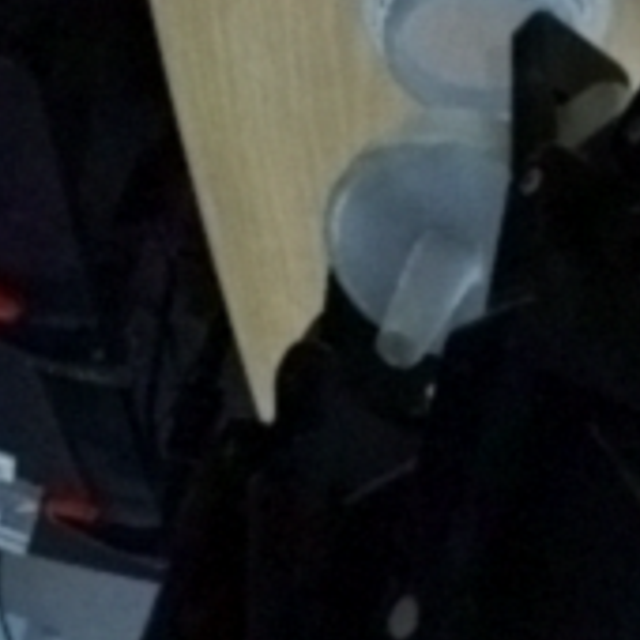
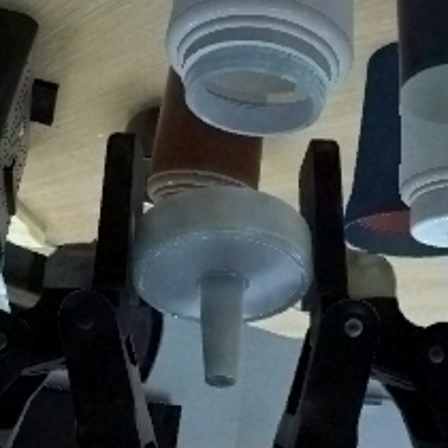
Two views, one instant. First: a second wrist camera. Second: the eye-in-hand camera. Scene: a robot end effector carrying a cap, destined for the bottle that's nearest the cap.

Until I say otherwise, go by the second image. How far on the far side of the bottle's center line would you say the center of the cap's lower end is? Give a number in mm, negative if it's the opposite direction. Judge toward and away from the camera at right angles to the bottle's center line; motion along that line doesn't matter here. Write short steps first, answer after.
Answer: The second image: leading end at [222, 244], bottle at [253, 105]
The first image: leading end at [465, 222], bottle at [479, 55]
Let g be the gap along the axis, d the offset away from the second image's camera, and s the offset to the right in the second image
s ≈ -3.2 mm
In the second image it looks 31.6 mm out along the axis: 0.87 g + 0.5 d + 0.01 s = 31.6
In the first image it looks 0.1 mm across the axis (right is positive): 0.81 d + 0.58 s = 0.1
Solving: g = 35.0 mm, d = 2.4 mm
Answer: 2.4
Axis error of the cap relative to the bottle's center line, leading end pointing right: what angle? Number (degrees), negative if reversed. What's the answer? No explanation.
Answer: -6
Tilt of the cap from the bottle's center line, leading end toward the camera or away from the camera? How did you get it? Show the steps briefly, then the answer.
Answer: If it were straight, the cap would be seen about 74° from end-on
It's seen about 54° from end-on
Its tail end leans 74 - 54 = 20° toward the camera, so its leading end points away from the camera
Answer: Away
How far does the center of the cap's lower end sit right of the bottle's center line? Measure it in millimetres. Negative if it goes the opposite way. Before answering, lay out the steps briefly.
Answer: Leading end at [222, 244], bottle at [253, 105]
Gap along the axis ≈ 35.1 mm
Pushed straight on, it lands at [239, 108]
Its miss has a component of 12.8 px left
Scale that way ≈ 4.05 px/mm
Offset = 12.8 / 4.05 = 3.2 mm
Answer: -3.2
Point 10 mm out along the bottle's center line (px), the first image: [476, 94]
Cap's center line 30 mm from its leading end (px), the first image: [405, 334]
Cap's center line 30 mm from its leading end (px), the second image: [221, 366]
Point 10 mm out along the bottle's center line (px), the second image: [248, 141]
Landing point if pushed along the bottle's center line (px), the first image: [478, 72]
